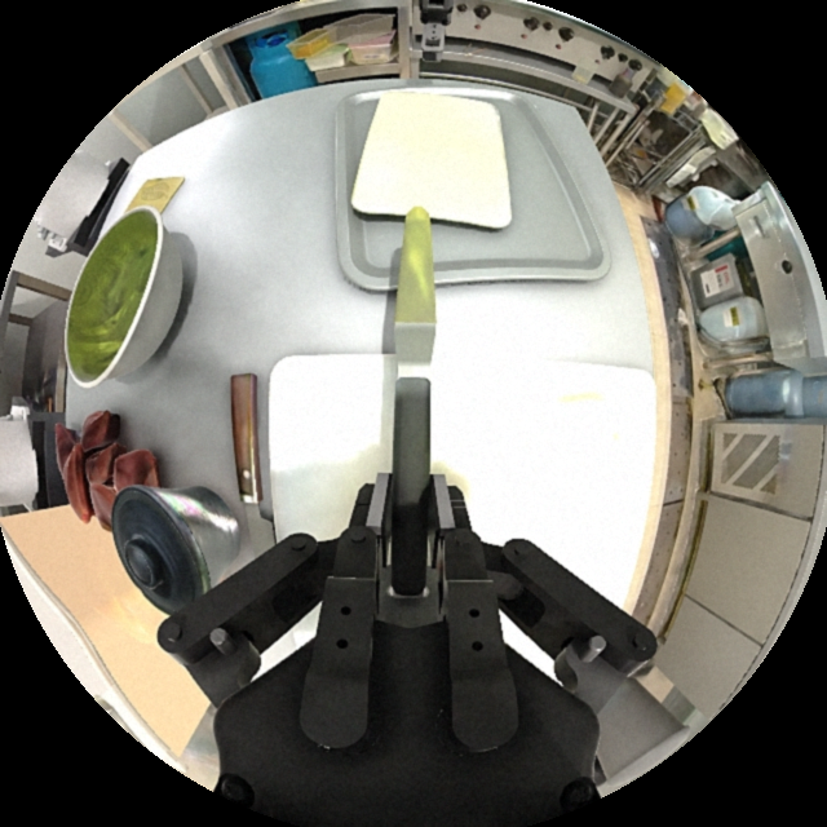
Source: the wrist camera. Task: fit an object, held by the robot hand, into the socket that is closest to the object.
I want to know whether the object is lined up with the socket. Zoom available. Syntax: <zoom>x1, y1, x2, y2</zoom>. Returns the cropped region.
<zoom>300, 450, 480, 630</zoom>
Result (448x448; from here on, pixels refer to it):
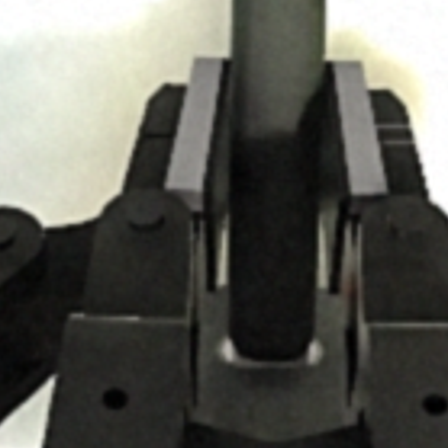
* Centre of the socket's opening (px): [270, 350]
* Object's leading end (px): [270, 353]
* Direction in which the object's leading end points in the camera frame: [-0.02, 1.00, 0.01]
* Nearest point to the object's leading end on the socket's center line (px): [270, 342]
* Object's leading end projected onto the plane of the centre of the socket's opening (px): [270, 361]

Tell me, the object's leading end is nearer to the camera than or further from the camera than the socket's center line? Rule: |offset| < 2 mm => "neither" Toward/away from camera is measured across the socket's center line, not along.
Nearer

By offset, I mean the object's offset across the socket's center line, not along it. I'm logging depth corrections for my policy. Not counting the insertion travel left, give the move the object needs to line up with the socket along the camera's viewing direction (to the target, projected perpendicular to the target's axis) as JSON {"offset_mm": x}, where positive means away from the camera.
{"offset_mm": 4}

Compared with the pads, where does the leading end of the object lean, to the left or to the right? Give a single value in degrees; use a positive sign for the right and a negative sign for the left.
0

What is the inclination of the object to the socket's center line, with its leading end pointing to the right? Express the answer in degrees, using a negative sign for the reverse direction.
0

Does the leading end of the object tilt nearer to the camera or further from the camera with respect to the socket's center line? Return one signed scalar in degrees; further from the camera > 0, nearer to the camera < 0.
0
